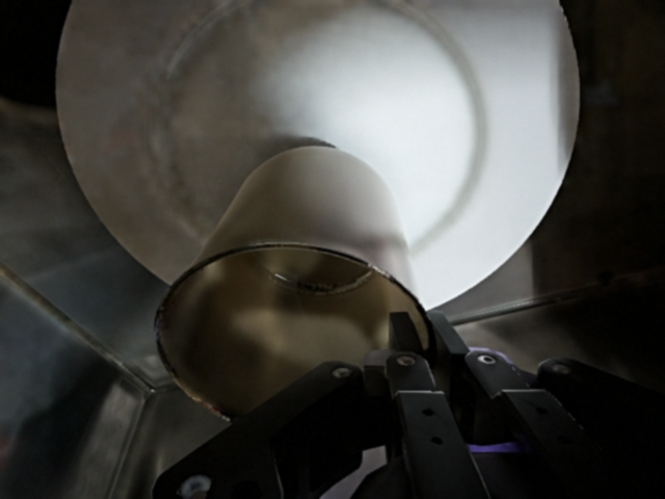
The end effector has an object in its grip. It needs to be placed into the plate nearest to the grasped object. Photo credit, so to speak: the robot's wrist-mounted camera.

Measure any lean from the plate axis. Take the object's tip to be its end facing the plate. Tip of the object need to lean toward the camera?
Yes

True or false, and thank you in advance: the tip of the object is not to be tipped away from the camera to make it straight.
True

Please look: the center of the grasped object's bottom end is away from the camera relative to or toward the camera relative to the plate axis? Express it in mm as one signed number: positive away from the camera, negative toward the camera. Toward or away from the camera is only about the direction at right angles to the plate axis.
21

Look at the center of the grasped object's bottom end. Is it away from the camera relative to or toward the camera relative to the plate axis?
away

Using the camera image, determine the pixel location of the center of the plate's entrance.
[315, 181]

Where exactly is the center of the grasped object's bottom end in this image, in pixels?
[318, 223]

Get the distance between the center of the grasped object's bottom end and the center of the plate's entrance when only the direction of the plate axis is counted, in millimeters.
3

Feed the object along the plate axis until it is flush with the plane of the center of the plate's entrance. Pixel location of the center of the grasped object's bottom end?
[318, 218]

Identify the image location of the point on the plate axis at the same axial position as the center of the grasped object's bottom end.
[315, 185]
